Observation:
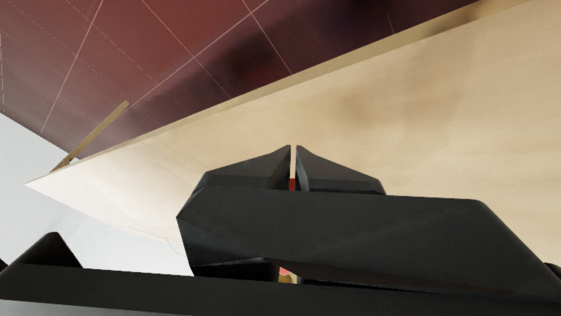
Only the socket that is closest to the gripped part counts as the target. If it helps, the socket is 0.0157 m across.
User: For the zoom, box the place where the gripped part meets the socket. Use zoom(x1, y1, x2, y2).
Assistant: zoom(230, 216, 330, 316)
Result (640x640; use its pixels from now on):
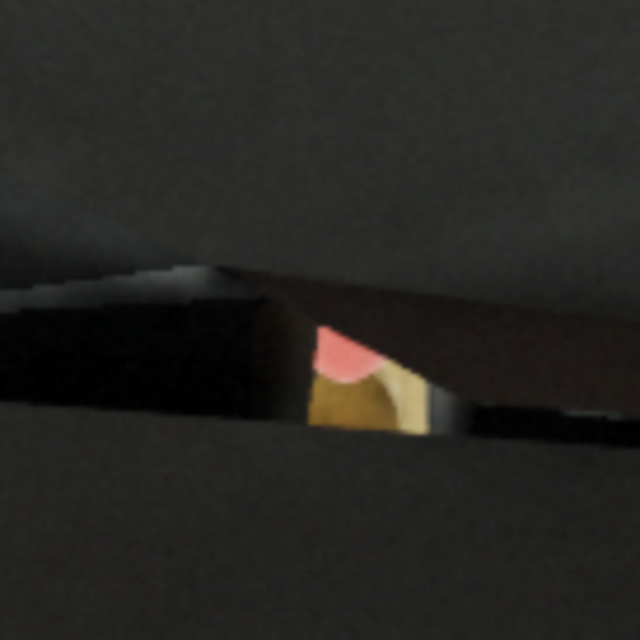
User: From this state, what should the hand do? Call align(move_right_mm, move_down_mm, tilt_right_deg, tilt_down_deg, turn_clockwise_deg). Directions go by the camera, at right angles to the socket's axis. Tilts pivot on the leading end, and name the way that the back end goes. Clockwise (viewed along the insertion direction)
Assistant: align(1.7, 5.2, -1, 17, 0)
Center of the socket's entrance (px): (351, 412)
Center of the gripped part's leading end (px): (346, 339)
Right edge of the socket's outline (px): (404, 412)
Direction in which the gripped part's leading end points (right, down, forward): [-0.04, 0.78, 0.62]
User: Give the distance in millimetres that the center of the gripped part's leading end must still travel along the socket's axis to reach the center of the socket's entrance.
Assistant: Unclear from nearly end-on: probably 26 to 51 mm. A side view would help.
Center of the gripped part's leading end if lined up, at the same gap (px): (359, 383)
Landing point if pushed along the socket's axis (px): (339, 373)
